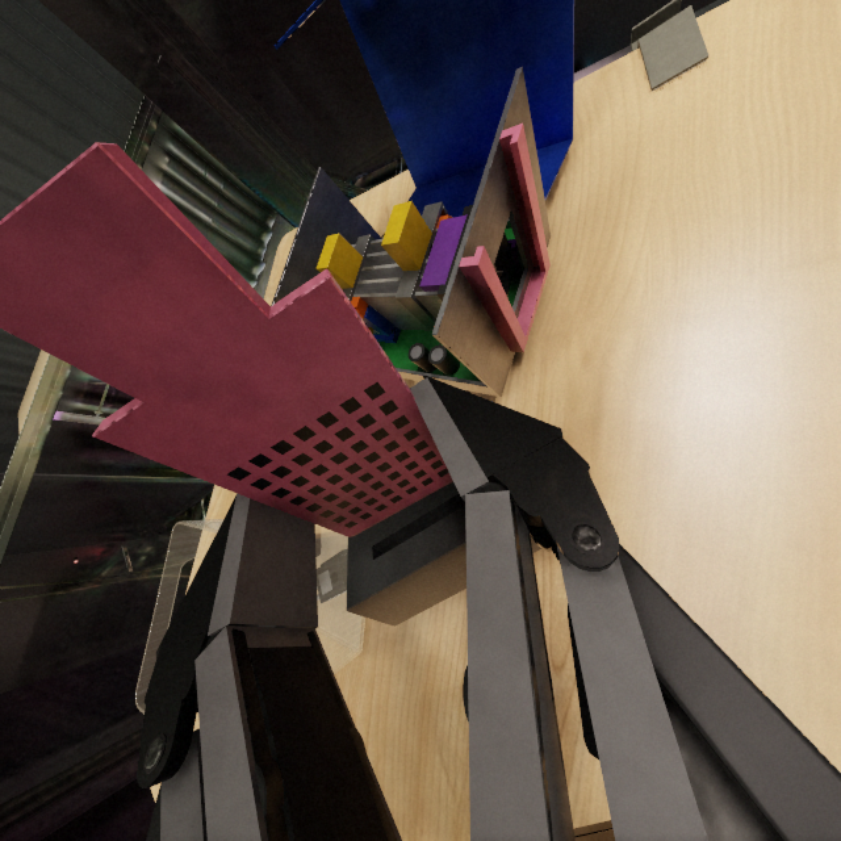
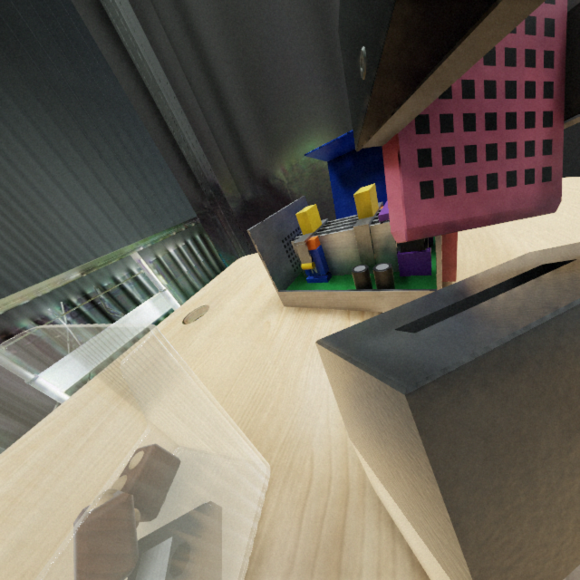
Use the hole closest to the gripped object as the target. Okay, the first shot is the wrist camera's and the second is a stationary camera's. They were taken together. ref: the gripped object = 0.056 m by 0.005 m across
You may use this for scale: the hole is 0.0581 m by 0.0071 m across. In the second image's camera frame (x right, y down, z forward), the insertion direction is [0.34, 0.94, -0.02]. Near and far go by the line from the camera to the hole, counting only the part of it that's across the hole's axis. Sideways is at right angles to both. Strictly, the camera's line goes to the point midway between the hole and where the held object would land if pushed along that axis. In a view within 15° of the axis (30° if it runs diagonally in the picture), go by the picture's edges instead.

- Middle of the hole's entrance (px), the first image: (421, 523)
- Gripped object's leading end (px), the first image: (407, 502)
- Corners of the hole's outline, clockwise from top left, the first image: (372, 546), (471, 485), (477, 498), (372, 560)
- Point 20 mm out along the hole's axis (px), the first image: (394, 504)
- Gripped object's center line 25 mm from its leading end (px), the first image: (375, 479)
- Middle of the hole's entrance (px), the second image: (489, 293)
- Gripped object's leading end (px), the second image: (482, 226)
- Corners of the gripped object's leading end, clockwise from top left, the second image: (394, 243), (537, 215), (558, 212), (407, 241)
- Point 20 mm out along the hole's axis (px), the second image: (463, 225)
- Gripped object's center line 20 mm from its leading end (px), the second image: (479, 149)
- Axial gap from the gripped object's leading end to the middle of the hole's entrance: 18 mm
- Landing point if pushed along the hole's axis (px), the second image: (505, 287)
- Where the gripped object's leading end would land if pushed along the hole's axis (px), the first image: (429, 520)
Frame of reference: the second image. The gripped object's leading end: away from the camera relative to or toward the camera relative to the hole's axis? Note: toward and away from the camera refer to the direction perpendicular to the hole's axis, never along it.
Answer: Away
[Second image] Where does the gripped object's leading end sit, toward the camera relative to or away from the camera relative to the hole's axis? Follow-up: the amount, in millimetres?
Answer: 3 mm away
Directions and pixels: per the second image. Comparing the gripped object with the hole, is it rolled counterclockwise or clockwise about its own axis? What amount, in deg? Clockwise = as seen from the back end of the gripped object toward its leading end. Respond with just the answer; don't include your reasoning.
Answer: 1° counterclockwise
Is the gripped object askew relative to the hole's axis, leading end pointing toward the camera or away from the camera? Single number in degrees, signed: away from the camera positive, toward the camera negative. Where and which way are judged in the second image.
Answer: 1
